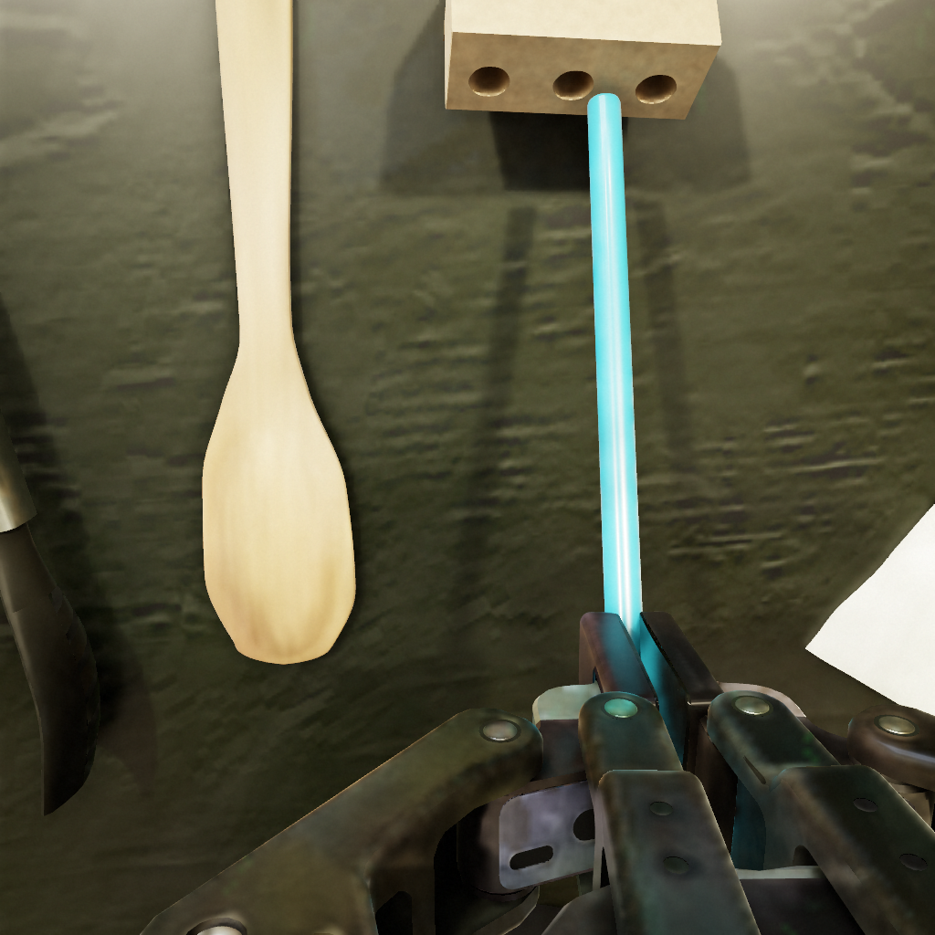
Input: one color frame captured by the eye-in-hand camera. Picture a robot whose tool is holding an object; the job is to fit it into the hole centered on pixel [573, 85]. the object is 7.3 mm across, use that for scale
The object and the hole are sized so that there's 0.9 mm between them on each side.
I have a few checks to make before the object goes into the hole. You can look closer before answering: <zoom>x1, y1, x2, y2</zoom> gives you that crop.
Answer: <zoom>540, 50, 710, 220</zoom>
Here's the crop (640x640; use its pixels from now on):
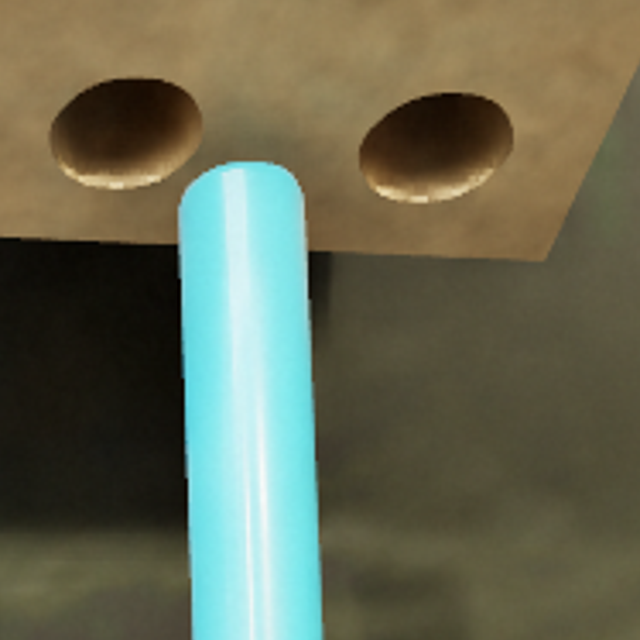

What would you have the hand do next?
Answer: Tilt the object's tail end 6° nearer to the camera, pivoting on its leading end. Shift the object 6.4 mm to the left and 3.4 mm nearer to the camera. Then slide it straight in.

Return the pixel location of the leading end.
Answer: (240, 190)

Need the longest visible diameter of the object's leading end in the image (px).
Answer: 126 px

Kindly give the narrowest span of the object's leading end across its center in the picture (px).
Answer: 74 px

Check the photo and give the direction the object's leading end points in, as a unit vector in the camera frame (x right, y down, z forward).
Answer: [-0.01, -0.98, 0.18]

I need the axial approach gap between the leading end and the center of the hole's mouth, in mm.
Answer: 2.2 mm

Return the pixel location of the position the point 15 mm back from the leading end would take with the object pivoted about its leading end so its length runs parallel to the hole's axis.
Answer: (256, 409)

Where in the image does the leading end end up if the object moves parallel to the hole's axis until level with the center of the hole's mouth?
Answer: (238, 158)
